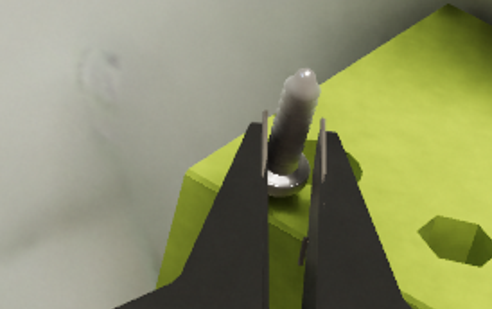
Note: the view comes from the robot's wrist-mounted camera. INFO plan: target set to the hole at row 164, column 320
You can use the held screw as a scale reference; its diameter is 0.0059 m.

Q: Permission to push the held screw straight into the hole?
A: No. Tilt the held screw's rear end 14° away from the camera, pivoting on its leading end. Shift the held screw 3.8 mm right and 7.8 mm away from the camera. Then slide it straight in.
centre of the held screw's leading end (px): (275,179)
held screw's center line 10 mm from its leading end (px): (296,107)
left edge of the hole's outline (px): (278,151)
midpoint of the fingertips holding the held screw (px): (287,116)
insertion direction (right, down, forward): [-0.24, 0.83, 0.51]
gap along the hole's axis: 1.8 mm
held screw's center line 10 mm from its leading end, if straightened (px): (300,91)
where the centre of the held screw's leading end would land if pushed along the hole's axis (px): (270,194)
